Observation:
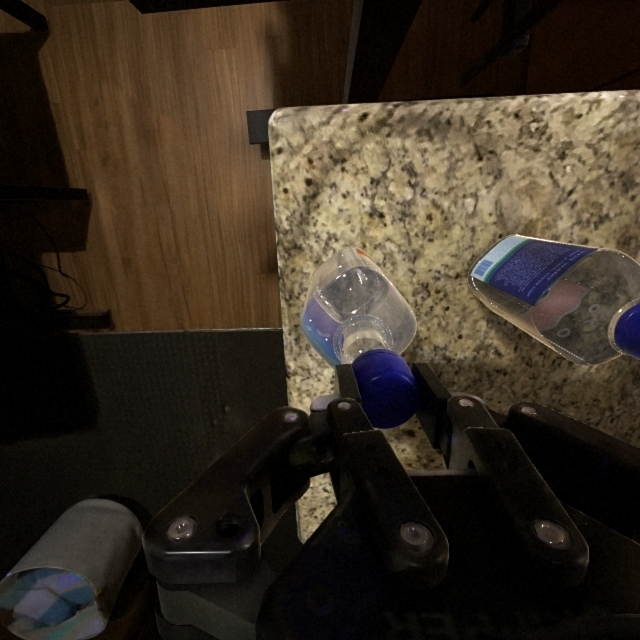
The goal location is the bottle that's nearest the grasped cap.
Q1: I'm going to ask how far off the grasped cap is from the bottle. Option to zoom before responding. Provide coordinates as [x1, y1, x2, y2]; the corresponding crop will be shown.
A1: [310, 320, 430, 440]
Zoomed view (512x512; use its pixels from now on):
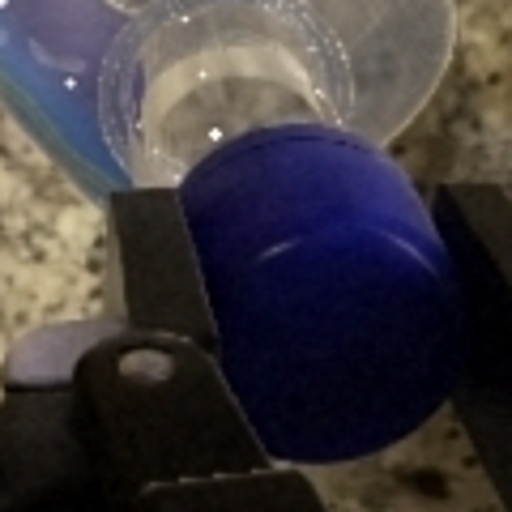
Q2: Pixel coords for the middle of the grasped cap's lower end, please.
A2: (290, 244)
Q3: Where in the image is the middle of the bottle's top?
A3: (241, 165)
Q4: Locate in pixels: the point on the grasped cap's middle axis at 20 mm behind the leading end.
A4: (325, 343)
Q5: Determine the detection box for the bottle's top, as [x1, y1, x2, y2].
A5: [131, 63, 351, 263]
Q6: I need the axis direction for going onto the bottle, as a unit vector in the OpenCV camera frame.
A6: [0.03, -0.30, 0.95]
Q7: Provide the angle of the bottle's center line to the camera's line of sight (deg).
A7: 24.6°
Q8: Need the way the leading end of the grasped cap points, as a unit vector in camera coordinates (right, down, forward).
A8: [-0.03, -0.34, 0.94]
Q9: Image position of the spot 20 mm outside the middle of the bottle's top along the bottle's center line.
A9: (260, 245)
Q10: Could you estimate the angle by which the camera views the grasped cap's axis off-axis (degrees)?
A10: 31.1°
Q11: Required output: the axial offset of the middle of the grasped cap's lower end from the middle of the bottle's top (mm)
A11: 5 mm
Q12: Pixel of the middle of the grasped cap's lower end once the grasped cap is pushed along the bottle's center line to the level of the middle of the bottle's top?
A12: (284, 224)
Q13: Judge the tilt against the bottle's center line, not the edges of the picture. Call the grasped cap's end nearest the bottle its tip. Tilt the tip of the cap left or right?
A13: Right
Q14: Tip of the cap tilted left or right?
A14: Left
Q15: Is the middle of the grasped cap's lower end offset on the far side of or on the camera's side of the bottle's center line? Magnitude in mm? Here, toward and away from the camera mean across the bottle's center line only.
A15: Far side, 9 mm
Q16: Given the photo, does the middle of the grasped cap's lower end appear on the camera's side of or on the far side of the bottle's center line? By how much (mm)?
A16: Far side, 9 mm
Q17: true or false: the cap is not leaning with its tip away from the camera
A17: true
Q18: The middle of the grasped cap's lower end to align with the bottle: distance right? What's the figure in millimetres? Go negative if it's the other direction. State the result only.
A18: -3
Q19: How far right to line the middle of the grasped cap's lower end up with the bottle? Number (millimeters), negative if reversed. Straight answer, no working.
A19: -3
